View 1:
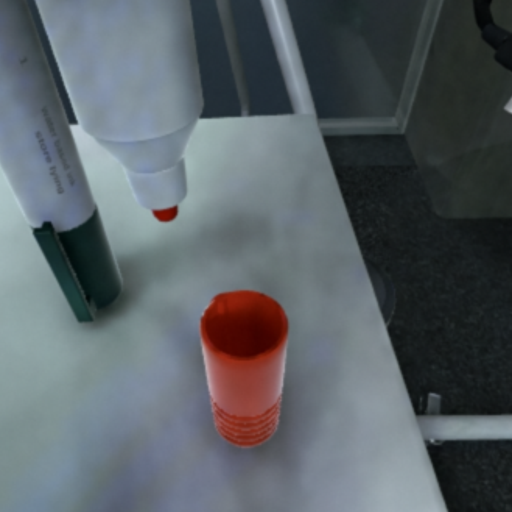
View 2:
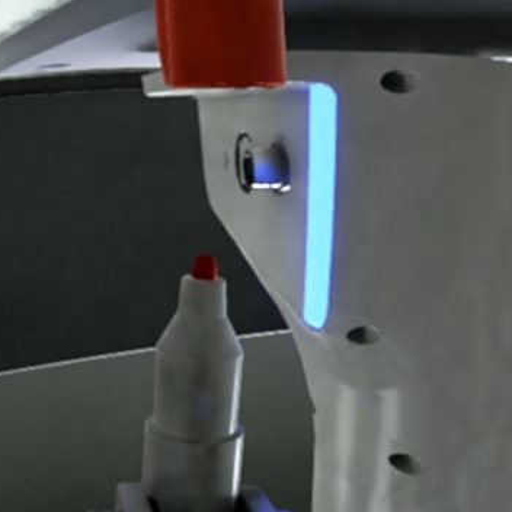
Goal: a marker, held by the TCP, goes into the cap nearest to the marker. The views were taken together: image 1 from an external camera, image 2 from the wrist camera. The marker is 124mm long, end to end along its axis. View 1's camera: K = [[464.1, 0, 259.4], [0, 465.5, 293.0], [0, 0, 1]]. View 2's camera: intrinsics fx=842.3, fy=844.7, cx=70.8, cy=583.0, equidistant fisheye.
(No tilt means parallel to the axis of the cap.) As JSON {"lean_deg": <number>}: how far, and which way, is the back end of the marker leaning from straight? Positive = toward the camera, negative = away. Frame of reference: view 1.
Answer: {"lean_deg": -5}
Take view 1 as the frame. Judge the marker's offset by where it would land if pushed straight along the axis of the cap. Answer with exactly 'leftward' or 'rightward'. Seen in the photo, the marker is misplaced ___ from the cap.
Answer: leftward
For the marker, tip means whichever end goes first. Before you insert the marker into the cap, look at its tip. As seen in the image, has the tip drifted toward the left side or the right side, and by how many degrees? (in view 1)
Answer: The right side, 3 degrees
